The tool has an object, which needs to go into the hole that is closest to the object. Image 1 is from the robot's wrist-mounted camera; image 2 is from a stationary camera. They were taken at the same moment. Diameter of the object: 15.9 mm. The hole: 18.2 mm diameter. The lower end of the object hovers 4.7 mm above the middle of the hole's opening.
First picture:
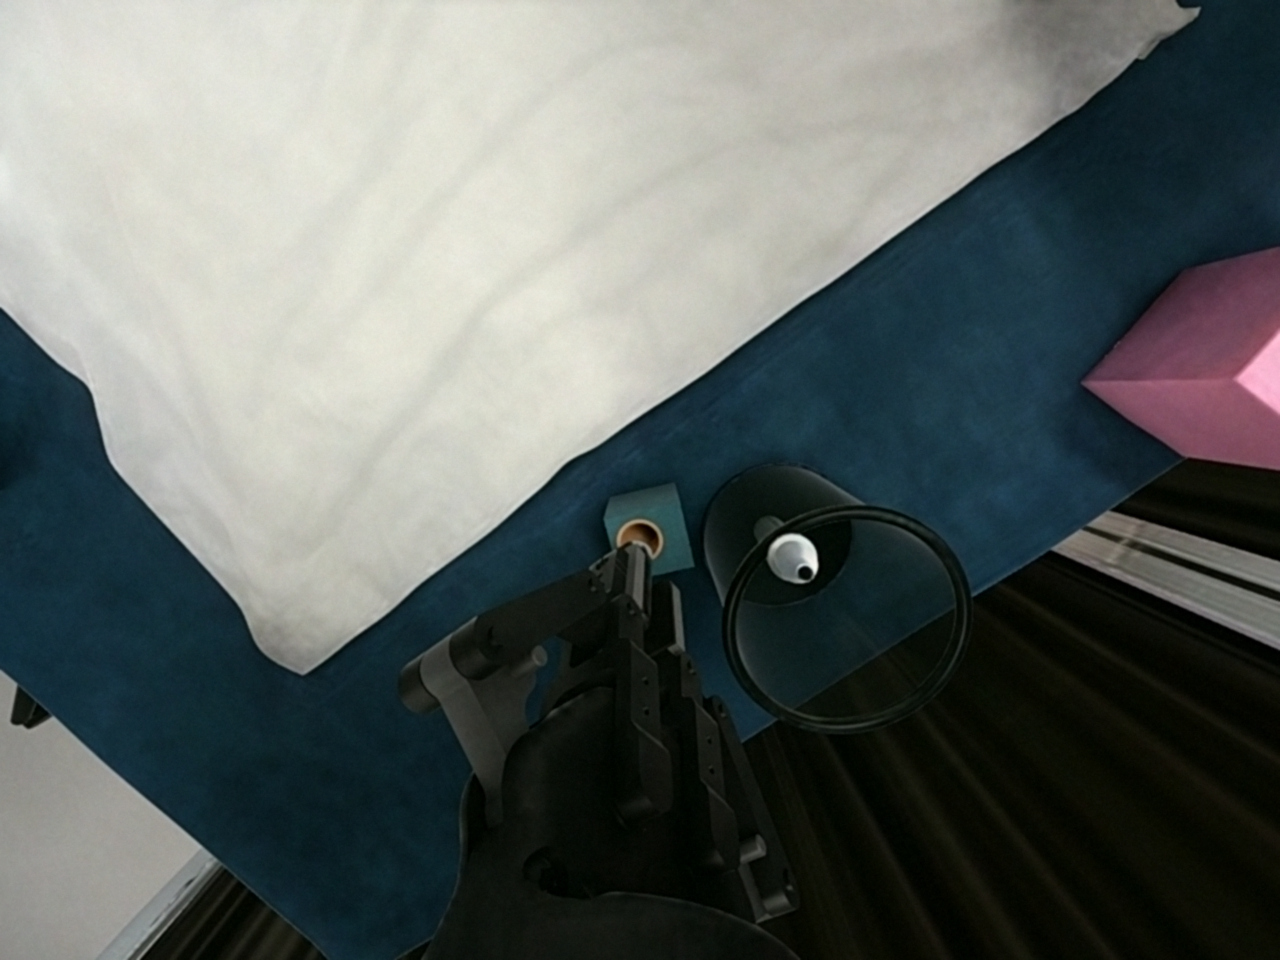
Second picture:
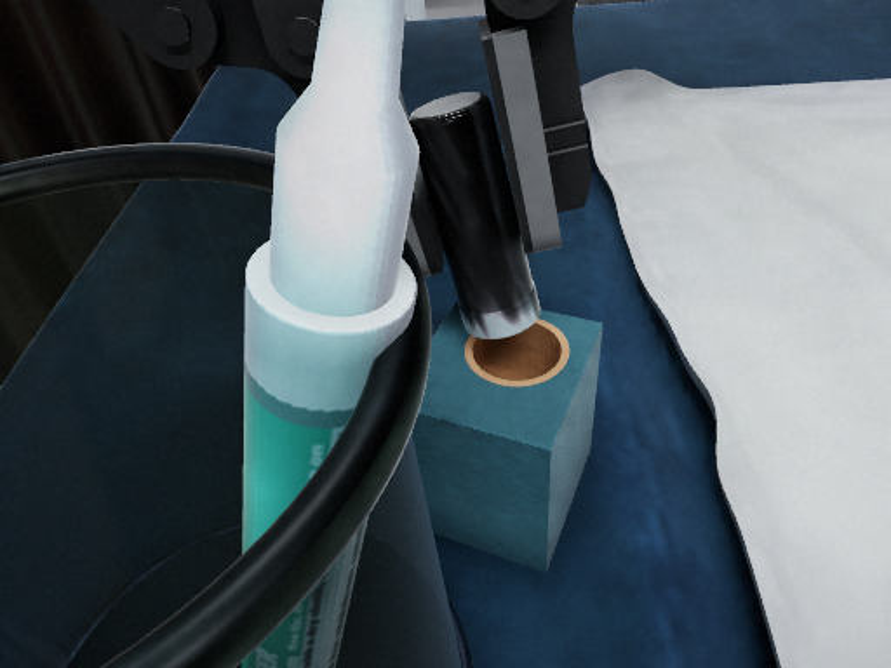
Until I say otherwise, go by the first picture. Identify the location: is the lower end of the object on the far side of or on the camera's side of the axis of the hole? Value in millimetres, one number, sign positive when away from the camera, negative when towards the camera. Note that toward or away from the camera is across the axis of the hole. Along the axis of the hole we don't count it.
4.9
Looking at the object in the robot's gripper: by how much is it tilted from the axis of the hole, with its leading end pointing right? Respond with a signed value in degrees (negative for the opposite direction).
0
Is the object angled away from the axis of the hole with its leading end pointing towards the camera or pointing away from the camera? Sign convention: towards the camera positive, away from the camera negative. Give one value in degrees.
14
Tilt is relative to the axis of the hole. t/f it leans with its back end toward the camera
false
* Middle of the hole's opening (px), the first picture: (639, 541)
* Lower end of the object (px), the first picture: (635, 554)
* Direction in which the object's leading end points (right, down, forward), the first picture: [0.03, -0.44, 0.90]
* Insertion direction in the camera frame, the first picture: [0.01, -0.21, 0.98]
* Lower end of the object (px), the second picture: (502, 317)
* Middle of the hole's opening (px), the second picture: (516, 349)
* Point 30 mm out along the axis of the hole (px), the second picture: (515, 224)
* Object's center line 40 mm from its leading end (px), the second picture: (453, 129)
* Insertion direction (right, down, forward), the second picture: [0.08, 0.75, 0.66]
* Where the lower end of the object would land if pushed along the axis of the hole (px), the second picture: (502, 335)
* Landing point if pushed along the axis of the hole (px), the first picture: (635, 551)
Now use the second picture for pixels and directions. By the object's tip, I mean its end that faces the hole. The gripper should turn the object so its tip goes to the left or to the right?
So the tip goes to the left.
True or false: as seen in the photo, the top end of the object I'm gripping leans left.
True
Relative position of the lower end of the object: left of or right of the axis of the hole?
Left
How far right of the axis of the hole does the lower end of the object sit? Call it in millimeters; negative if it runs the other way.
-2.8
